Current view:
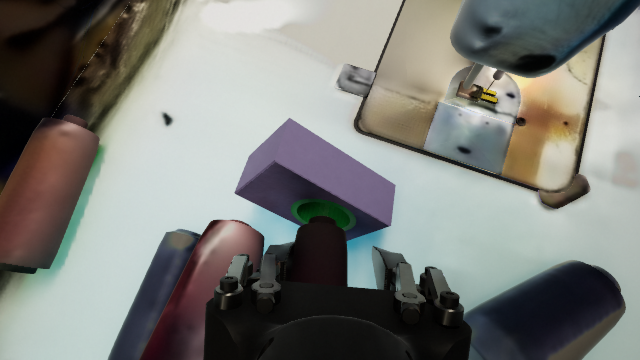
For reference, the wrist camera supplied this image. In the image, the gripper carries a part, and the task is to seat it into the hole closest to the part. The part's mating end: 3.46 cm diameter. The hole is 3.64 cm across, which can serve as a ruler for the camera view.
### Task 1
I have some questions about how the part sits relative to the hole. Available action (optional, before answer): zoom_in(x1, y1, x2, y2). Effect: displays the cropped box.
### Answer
zoom_in(270, 190, 390, 310)
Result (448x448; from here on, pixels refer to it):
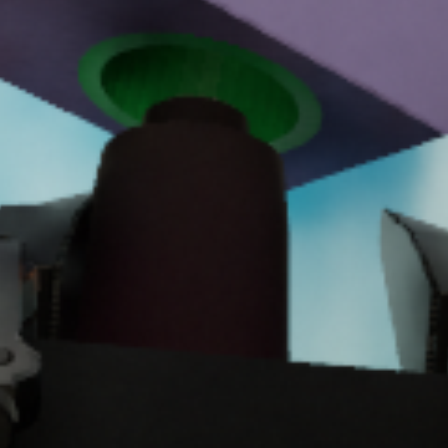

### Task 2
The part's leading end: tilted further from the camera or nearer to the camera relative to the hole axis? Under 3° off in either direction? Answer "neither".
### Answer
neither

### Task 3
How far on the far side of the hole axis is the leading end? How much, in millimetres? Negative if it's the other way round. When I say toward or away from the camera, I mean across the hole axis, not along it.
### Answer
0.1

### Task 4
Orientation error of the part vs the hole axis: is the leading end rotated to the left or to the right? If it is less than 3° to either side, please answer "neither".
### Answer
left

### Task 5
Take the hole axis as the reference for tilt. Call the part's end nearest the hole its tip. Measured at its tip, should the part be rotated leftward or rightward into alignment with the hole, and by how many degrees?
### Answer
Rightward, 8°

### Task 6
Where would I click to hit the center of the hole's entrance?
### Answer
[198, 98]

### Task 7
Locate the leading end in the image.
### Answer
[196, 117]

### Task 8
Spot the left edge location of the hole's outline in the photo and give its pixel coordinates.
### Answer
[99, 75]

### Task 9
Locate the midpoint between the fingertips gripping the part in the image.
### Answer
[240, 216]

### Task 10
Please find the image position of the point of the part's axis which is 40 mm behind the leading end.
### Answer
[180, 339]

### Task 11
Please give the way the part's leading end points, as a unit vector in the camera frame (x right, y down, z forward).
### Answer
[0.07, -0.83, 0.55]

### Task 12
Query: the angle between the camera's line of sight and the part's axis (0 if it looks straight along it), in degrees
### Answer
63°

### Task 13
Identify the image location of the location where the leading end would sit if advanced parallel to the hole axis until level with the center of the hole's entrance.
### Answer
[200, 99]

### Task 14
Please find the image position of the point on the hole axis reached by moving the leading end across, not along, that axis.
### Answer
[194, 116]
